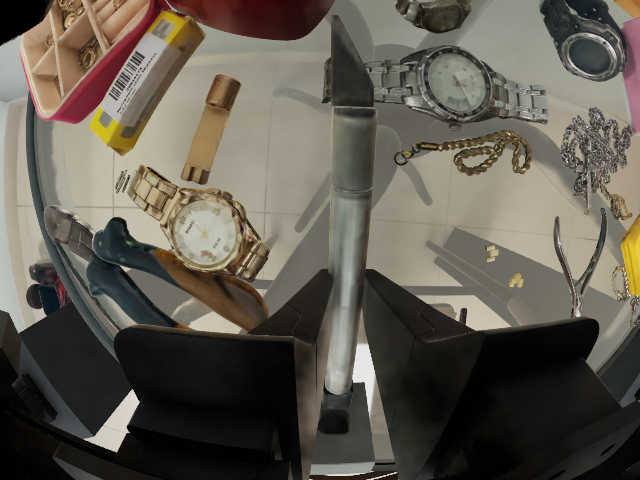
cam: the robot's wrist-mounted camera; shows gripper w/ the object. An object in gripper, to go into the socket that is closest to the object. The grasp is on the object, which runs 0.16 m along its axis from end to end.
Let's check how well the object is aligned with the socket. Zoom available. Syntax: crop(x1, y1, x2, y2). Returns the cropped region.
crop(260, 320, 400, 460)
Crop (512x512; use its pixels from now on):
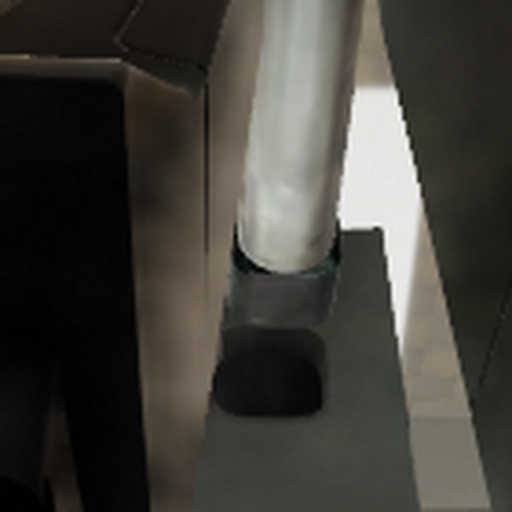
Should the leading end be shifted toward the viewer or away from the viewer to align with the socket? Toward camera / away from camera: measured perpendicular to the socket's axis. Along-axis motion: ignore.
toward
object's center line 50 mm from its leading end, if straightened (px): (308, 54)
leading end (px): (280, 291)
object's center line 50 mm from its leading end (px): (301, 46)
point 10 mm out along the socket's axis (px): (274, 341)
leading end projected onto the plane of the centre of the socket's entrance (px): (272, 358)
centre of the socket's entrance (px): (270, 370)
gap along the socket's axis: 2.10 cm
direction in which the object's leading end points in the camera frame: [-0.01, 0.89, 0.46]
